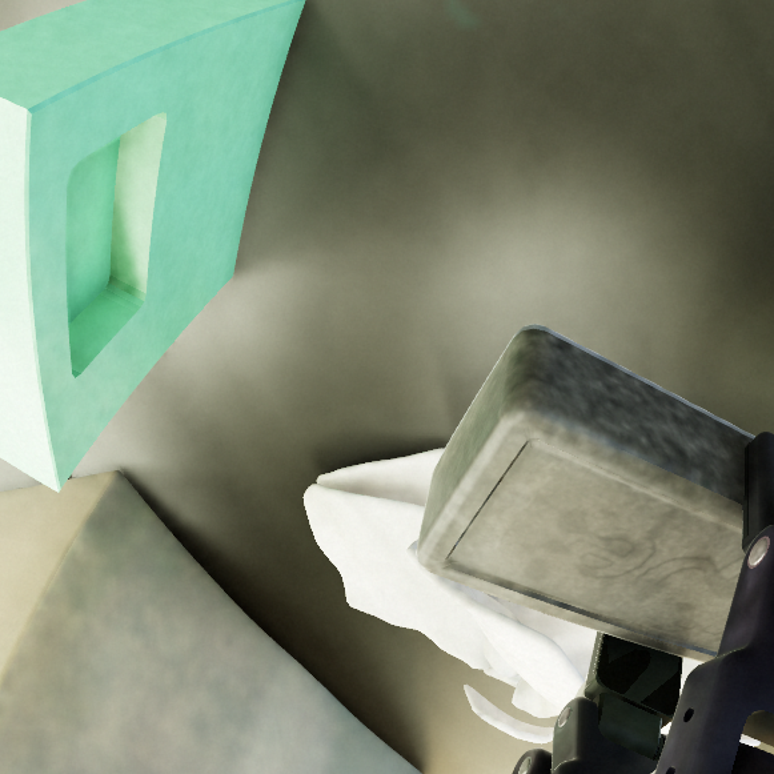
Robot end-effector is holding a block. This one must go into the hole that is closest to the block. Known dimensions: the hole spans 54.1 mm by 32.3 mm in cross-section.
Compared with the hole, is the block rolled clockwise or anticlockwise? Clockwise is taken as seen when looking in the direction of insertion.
clockwise
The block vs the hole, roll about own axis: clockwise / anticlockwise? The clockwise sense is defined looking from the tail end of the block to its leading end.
clockwise
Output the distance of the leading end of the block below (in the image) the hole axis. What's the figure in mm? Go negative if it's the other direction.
6
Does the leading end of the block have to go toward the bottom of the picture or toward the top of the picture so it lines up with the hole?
up
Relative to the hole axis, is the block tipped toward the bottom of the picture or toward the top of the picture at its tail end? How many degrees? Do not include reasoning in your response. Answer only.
down, 1°
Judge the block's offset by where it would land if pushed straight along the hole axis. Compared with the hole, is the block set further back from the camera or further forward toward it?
Further forward
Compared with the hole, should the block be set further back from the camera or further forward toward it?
Further back
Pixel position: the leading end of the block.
[461, 441]
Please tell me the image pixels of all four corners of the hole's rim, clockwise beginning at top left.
[68, 168], [169, 107], [145, 303], [72, 383]
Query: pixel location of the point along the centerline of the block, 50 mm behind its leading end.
[664, 529]
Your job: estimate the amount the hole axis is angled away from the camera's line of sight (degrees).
61°
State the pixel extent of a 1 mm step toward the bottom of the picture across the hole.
4.8
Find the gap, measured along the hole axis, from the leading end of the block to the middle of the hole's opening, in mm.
88 mm
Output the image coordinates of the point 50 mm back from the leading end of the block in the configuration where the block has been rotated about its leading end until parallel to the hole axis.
[674, 527]
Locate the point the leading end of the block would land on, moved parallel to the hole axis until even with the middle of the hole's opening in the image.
[96, 270]
